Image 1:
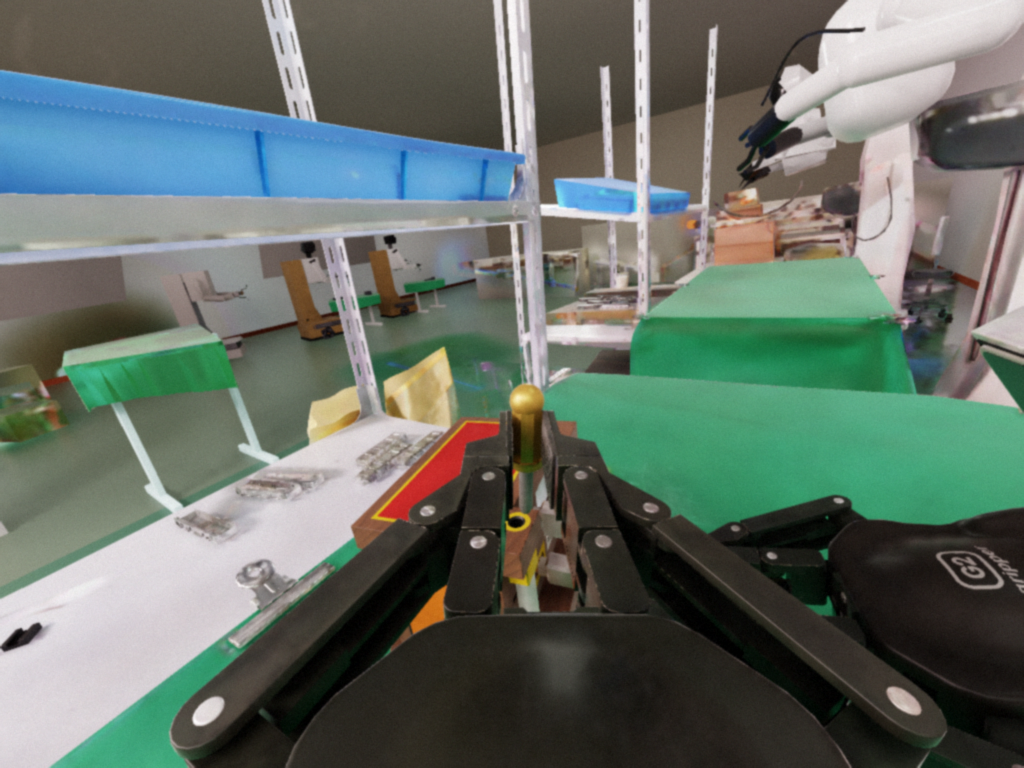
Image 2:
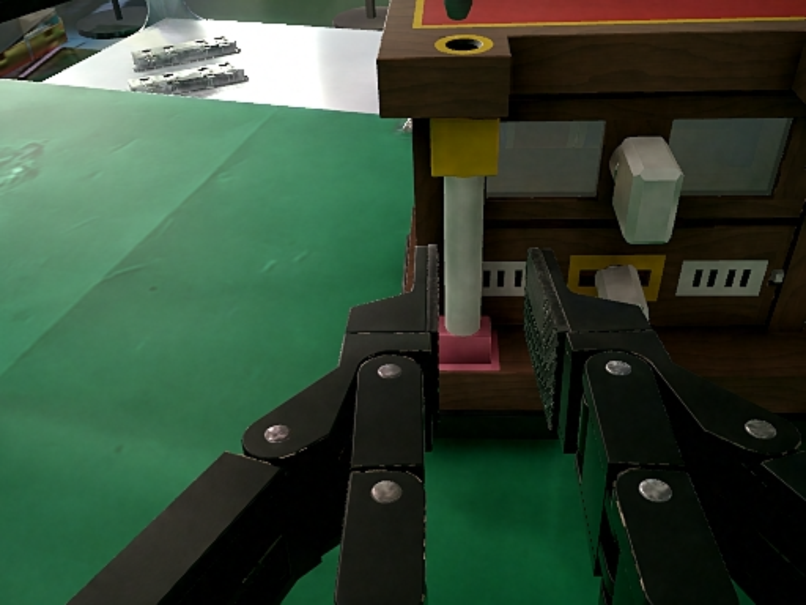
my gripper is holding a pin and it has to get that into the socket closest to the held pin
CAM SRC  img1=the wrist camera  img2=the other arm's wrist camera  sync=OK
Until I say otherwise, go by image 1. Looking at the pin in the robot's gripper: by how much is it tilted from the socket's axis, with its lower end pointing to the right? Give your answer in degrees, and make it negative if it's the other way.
-7
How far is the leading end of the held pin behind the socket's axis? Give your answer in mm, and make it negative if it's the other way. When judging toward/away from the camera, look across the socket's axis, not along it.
-4
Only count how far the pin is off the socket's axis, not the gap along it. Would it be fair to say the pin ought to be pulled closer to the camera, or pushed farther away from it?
pushed
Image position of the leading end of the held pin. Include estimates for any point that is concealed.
(525, 511)
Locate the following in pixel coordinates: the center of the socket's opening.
(516, 521)
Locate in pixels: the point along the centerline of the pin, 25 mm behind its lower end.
(526, 462)
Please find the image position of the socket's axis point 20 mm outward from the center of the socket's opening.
(511, 484)
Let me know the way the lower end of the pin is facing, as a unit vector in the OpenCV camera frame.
[0.00, 0.94, 0.33]
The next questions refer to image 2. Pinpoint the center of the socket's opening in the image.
(463, 44)
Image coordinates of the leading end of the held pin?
(457, 17)
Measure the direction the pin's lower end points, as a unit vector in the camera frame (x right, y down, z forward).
[-0.01, 0.73, 0.69]
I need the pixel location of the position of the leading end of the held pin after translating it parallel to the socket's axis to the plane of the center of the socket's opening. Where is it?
(457, 53)
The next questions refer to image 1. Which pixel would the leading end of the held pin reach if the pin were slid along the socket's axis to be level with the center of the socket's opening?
(527, 525)
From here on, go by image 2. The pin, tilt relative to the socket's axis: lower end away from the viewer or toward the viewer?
Away
